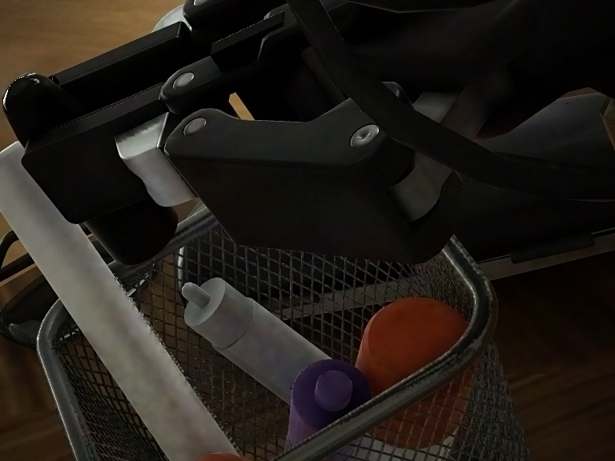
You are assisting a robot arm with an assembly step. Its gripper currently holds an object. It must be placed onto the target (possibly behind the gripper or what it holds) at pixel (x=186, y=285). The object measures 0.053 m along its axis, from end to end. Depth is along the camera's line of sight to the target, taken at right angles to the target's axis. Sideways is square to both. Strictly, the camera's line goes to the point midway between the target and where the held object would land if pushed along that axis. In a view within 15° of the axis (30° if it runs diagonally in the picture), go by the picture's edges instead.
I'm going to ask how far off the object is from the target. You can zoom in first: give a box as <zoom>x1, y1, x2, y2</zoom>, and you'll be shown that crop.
<zoom>80, 160, 280, 360</zoom>
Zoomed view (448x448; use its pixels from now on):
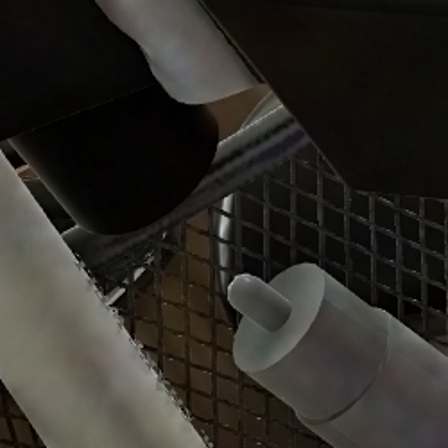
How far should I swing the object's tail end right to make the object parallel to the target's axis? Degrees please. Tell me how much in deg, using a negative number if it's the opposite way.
7
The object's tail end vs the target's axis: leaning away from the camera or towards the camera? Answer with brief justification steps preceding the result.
If it were straight, the object would be seen about 55° from end-on
It's seen about 54° from end-on
Its tail end leans 55 - 54 = 1° towards the camera, so its leading end points away from the camera
Answer: Towards
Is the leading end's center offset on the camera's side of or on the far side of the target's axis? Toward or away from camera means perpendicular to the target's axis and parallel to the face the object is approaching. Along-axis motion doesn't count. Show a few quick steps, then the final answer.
Leading end at (144, 166), target at (239, 281)
Gap along the axis ≈ 23.5 mm
Pushed straight on, it lands at (239, 317)
Its miss has a component of 30.9 px towards the camera
Scale that way ≈ 5.5 px/mm
Offset = 30.9 / 5.5 = 5.6 mm
Answer: Camera's side
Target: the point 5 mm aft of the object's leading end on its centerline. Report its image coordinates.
(119, 137)
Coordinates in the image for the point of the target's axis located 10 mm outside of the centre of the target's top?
(199, 218)
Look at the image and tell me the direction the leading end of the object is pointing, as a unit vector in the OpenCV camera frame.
[0.47, 0.62, 0.63]
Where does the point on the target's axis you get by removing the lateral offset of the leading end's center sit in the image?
(144, 131)
